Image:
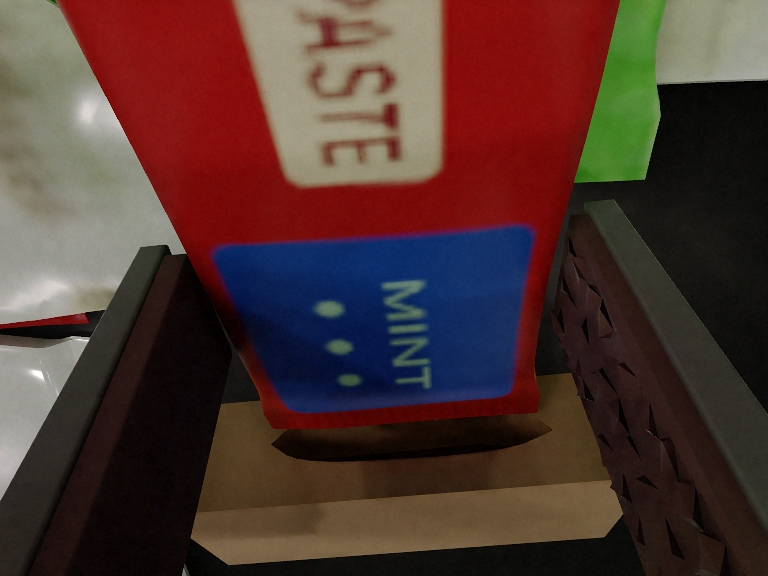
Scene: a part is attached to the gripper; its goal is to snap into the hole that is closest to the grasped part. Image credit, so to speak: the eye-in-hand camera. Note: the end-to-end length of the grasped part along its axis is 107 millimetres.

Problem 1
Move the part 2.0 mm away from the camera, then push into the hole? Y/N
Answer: No. That move goes the wrong way. Move the part 2.0 mm towards the camera. Then guide it straight in.
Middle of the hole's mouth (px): (409, 435)
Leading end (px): (403, 420)
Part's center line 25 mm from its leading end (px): (389, 344)
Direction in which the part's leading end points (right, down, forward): [0.11, 0.63, 0.77]
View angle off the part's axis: 26°
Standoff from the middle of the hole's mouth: 2.4 mm
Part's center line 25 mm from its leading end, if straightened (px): (391, 346)
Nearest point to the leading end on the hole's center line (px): (408, 430)
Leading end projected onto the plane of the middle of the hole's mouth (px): (404, 426)
